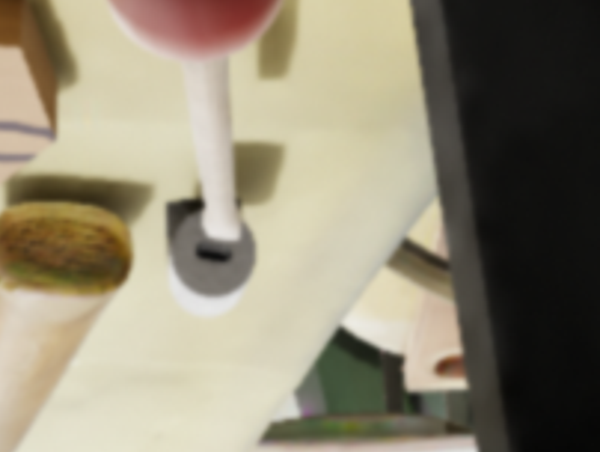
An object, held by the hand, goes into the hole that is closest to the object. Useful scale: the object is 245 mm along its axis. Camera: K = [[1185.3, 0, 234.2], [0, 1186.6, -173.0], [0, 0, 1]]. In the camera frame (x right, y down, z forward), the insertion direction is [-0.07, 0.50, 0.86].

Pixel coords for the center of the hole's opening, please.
(213, 251)
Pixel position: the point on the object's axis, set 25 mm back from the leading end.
(221, 213)
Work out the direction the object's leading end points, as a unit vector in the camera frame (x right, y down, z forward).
[0.01, 0.48, 0.87]
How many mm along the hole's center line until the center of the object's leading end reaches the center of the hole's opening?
Unclear when looking along the axis: roughly 9 to 41 mm. A look from the side would help.
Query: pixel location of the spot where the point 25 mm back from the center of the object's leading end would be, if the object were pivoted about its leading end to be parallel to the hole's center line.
(230, 210)
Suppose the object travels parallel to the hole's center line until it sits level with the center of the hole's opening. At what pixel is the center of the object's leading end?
(216, 263)
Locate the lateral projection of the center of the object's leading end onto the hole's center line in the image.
(220, 223)
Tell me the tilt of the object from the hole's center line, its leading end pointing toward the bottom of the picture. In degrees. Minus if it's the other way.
-1
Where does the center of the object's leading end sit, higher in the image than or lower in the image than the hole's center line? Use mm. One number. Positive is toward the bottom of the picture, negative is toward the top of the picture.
2.6
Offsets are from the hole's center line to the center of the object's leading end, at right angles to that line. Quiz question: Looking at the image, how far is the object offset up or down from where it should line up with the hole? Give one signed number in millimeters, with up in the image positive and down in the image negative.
-2.6 mm
